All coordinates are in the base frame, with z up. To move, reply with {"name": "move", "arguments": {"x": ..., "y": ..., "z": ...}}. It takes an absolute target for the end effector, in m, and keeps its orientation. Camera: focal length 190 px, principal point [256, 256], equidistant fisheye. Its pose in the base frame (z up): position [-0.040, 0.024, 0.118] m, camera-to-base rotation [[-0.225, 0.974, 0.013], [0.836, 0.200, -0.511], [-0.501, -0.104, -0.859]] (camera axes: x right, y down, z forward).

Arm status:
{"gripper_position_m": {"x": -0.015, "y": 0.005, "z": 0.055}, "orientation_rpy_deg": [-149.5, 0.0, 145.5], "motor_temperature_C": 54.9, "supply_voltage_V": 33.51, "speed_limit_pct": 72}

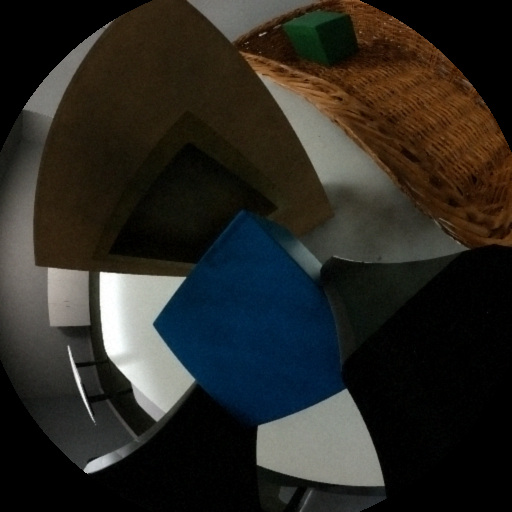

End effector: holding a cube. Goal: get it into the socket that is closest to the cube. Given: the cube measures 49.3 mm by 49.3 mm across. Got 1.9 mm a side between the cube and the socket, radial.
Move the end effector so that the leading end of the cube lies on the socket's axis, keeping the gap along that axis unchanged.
{"name": "move", "arguments": {"x": -0.014, "y": 0.004, "z": 0.063}}
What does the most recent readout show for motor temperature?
54.9 C
